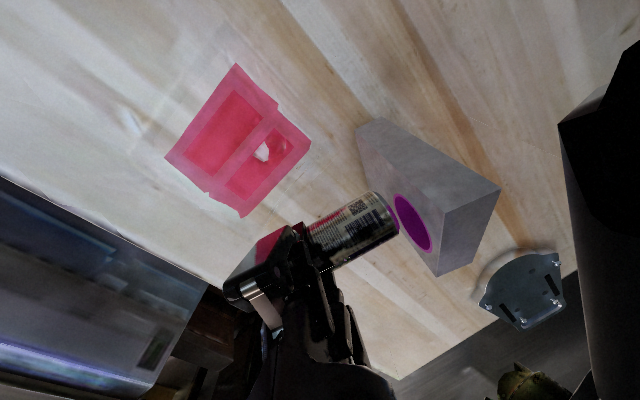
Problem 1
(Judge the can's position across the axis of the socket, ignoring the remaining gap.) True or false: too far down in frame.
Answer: False
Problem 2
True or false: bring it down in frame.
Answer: True
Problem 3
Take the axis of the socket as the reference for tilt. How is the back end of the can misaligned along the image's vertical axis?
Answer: Tilted down
